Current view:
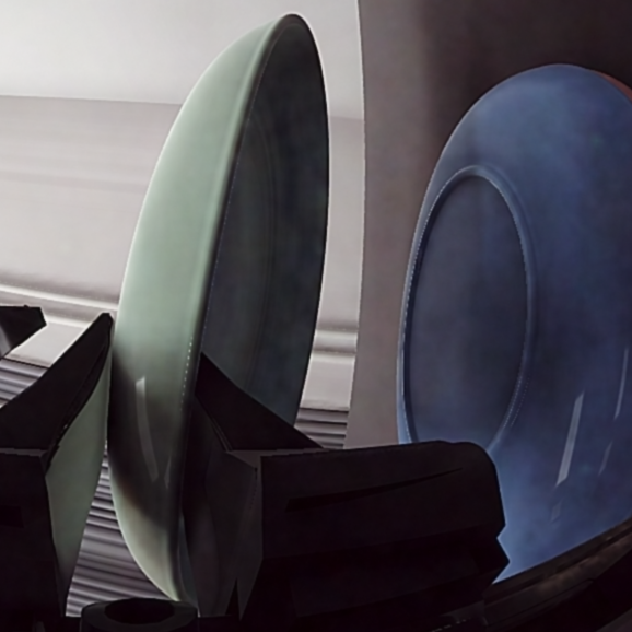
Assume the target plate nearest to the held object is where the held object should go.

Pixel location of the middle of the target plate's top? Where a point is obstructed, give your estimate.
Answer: (450, 325)

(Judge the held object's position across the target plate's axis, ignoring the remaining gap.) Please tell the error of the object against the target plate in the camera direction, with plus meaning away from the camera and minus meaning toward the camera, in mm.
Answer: -12.3 mm

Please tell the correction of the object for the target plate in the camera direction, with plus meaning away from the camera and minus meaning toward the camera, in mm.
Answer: +12.3 mm

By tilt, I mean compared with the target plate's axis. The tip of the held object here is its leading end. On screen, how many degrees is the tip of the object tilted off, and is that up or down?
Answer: 3°, down

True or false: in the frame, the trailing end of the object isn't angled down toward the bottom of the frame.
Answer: True

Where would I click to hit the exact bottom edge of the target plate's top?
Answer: (429, 478)

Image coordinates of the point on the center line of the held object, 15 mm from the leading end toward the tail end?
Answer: (249, 312)

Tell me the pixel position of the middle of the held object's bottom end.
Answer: (291, 318)

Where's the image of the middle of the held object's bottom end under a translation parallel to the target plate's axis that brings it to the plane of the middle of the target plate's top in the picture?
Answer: (463, 327)

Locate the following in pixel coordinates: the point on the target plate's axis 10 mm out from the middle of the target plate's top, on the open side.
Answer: (426, 324)

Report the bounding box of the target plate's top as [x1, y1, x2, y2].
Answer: [402, 167, 529, 483]

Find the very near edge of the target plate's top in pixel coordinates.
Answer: (528, 325)

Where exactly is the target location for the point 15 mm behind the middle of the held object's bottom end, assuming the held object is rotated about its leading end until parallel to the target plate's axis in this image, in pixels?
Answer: (247, 315)

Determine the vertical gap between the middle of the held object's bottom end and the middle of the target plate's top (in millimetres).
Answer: 63.4

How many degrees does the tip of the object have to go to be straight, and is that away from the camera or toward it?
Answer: 14°, away from the camera

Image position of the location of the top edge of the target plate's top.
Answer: (454, 172)
